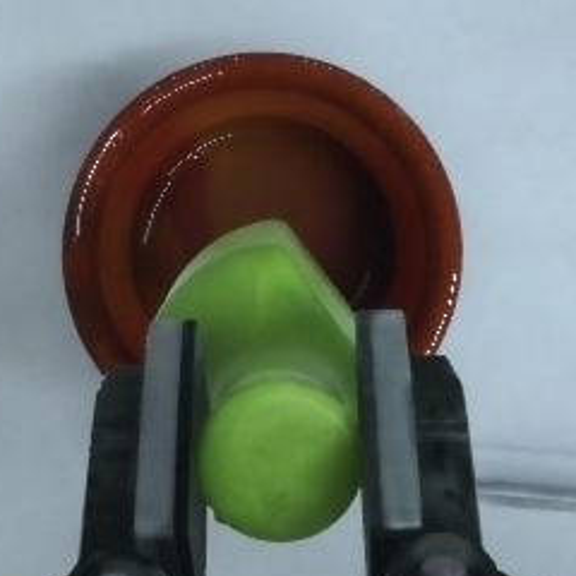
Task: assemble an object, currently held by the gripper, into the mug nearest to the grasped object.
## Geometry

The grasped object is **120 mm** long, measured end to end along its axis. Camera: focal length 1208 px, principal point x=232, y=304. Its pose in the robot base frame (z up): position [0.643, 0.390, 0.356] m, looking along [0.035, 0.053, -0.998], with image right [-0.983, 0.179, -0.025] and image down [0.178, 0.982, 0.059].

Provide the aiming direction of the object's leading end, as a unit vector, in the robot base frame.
[-0.03, -0.12, -0.99]

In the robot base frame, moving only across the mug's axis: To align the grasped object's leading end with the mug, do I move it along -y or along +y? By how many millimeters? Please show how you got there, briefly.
Move right ≈ -3.8 mm, along [-0.98, 0.18, 0.00]
Move down in the image ≈ -8.5 mm, along [0.18, 0.98, 0.00]
y: -3.8 × 0.18 + -8.5 × 0.98 = -9.0 mm
=> -y, 9.0 mm

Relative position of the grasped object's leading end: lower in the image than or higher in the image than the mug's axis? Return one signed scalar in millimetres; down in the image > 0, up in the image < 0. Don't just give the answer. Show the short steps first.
Leading end at x=277, y=294, mug at x=260, y=255
Gap along the axis ≈ 5.6 mm
Pushed straight in, it lands at x=277, y=292
Its miss has a component of 37.7 px down in the image
Scale that way ≈ 4.42 px/mm
Offset = 37.7 / 4.42 = 8.5 mm
=> +8.5

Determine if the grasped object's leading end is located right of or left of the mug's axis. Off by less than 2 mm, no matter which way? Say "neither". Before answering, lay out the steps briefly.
Leading end at x=277, y=294, mug at x=260, y=255
Gap along the axis ≈ 5.6 mm
Pushed straight in, it lands at x=277, y=292
Its miss has a component of 16.7 px right
Scale that way ≈ 4.43 px/mm
Offset = 16.7 / 4.43 = 3.8 mm
=> right

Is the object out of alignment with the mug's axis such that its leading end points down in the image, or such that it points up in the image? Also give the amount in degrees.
up, 7°

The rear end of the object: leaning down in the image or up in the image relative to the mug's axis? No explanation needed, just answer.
down

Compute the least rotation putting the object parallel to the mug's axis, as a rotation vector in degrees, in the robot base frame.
[7, -2, 0]

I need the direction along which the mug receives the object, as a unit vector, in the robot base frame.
[0.00, 0.00, -1.00]

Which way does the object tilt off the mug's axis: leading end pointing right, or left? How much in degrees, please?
right, 1°

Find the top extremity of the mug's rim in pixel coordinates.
x=261, y=69

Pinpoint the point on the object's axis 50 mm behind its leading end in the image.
x=277, y=341

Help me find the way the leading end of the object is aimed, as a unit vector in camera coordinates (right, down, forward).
[0.04, -0.18, 0.98]

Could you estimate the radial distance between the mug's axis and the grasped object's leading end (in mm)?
9.3 mm
